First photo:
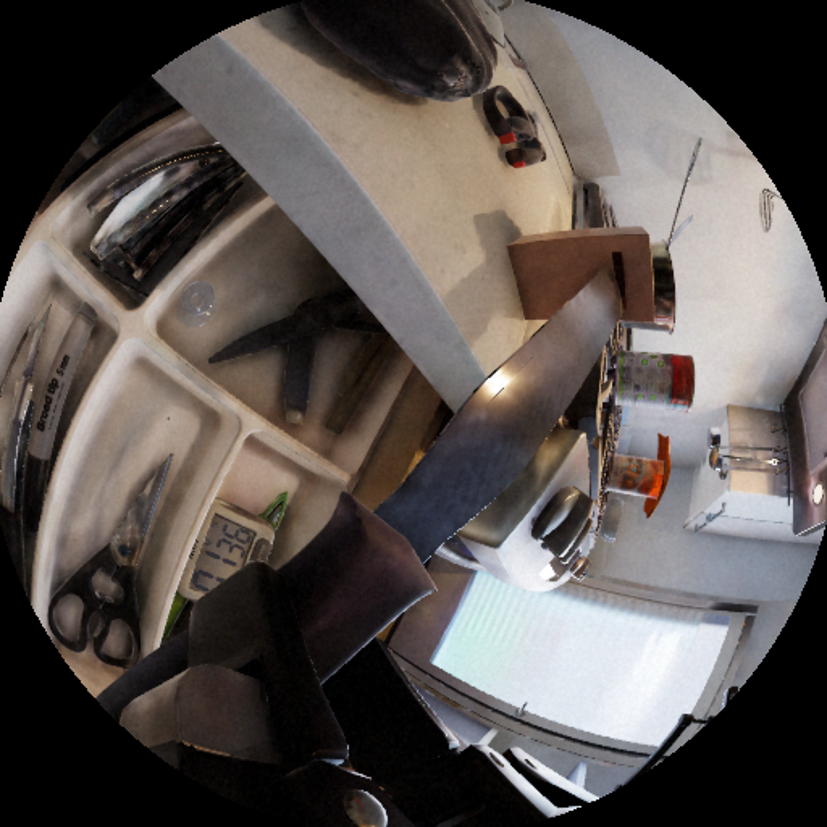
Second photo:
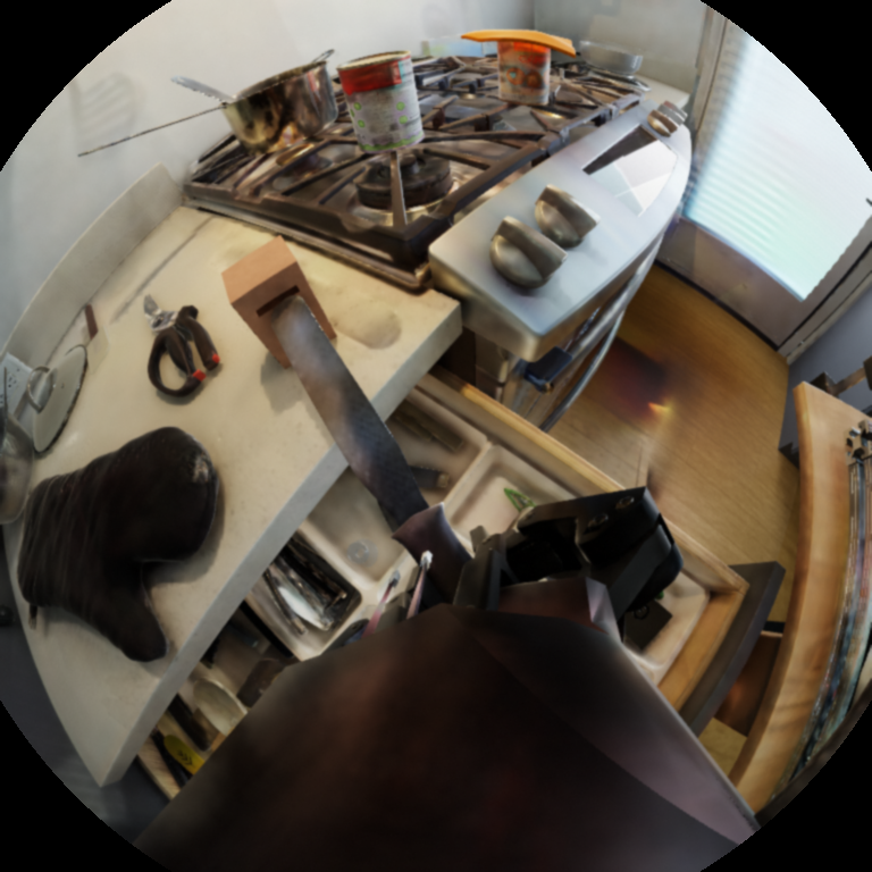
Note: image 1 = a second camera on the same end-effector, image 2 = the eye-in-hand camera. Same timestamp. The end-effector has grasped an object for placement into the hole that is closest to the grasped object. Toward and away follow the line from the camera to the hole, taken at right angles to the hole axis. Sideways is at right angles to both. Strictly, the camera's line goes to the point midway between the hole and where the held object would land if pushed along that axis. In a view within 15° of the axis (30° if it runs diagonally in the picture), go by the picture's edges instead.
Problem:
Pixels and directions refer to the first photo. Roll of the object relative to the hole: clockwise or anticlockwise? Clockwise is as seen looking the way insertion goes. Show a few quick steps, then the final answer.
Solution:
Across its leading end, its midline runs from (612, 271) to (621, 298)
Matched to the hole, that would run from (615, 271) to (618, 298)
So it's rolled about 14° anticlockwise
Final answer: anticlockwise

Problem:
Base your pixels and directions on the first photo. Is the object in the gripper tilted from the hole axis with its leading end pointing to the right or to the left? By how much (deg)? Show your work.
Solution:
Leading end at (617, 285)
50 mm back along its center line: (592, 322)
If it were straight, that would be at (616, 321)
The difference has a component of 23.9 px to the left
At about 2.43 px/mm, that's 23.9 / 2.43 = 9.8 mm
Its back end leans asin(9.8 / 50) = 11° that way, so its leading end points to the right
Final answer: right, 11°

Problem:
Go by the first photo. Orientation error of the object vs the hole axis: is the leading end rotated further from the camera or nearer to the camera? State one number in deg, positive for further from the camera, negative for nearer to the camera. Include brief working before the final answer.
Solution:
Leading end at (617, 285)
50 mm back along its center line: (592, 322)
If it were straight, that would be at (616, 321)
The difference has a component of 4.9 px further from the camera
At about 2.35 px/mm, that's 4.9 / 2.35 = 2.1 mm
Its back end leans asin(2.1 / 50) = 2° that way, so its leading end points nearer to the camera
Final answer: -2

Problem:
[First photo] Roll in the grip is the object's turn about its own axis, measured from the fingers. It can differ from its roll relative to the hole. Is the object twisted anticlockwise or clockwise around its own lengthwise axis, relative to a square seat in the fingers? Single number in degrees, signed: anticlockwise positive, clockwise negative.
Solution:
5

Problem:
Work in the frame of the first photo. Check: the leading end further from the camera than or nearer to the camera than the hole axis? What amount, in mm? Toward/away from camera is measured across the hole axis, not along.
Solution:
further, 1.8 mm

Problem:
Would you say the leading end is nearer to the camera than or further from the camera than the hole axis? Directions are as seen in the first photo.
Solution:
further
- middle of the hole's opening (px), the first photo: (619, 281)
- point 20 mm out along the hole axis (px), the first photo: (620, 292)
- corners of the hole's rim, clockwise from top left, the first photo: (610, 251), (622, 251), (627, 309), (616, 309)
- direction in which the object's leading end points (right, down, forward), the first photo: [0.69, -0.61, 0.39]
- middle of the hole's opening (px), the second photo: (276, 301)
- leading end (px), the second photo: (281, 302)
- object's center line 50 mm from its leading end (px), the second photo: (314, 358)
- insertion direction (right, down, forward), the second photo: [-0.54, -0.76, 0.35]
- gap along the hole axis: 1.7 mm
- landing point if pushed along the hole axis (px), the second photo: (280, 301)
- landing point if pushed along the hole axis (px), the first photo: (617, 284)

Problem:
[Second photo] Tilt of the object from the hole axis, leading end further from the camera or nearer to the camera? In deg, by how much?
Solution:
nearer, 11°
